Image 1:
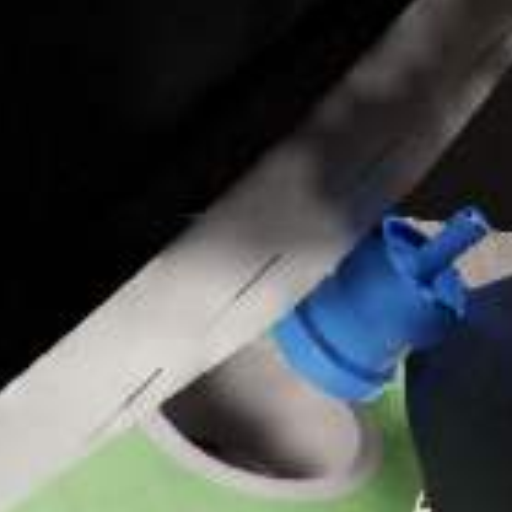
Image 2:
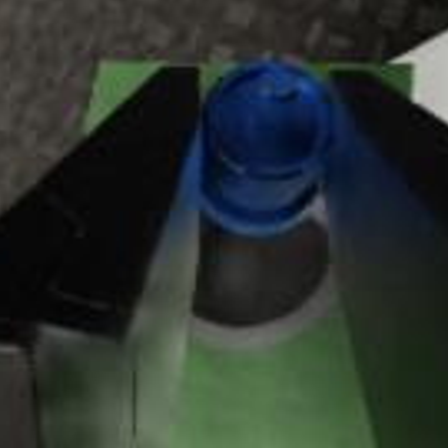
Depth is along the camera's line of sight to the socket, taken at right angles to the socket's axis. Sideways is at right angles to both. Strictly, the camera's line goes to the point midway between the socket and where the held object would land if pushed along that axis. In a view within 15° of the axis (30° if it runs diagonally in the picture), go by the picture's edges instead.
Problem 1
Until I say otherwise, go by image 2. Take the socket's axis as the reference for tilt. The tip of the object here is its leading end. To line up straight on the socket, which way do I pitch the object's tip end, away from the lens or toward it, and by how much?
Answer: Toward the lens, 8°
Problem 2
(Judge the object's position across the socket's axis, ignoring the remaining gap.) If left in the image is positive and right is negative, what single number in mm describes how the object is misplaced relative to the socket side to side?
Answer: -4.2 mm
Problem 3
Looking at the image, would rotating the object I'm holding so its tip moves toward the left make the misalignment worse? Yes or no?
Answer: Yes
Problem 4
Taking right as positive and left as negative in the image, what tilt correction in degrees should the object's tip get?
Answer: 14°
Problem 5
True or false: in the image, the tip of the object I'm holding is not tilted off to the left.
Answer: False
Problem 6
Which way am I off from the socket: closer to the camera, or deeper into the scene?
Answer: Deeper into the scene.
